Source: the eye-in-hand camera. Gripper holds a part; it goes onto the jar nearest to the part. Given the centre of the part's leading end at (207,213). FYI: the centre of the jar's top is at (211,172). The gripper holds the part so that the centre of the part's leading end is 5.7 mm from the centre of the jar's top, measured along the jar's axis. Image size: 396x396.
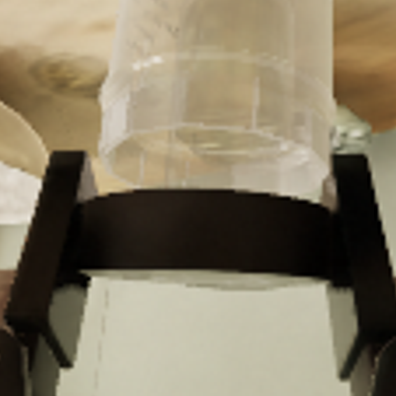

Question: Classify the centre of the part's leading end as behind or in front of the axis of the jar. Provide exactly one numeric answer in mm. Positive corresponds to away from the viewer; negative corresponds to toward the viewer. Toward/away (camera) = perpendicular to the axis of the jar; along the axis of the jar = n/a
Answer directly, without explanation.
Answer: 8
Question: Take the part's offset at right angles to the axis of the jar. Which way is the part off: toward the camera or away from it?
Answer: Away from the camera, 8 mm.
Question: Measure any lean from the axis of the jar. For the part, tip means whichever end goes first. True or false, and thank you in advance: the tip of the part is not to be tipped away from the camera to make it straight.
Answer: False
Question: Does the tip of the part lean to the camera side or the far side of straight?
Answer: It leans to the camera side, by 7°.
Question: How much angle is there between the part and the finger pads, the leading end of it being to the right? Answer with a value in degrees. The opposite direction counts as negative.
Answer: 1
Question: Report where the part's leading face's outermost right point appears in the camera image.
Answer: (331,217)
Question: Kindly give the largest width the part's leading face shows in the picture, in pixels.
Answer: 249
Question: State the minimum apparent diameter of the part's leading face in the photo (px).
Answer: 43
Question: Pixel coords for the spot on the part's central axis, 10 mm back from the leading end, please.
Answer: (205,262)
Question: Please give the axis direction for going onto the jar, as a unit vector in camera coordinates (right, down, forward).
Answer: [0.07, -0.94, 0.34]
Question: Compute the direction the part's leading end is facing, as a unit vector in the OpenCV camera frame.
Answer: [0.04, -0.97, 0.24]
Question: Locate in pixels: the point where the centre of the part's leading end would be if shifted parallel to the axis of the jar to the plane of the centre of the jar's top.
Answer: (208,186)
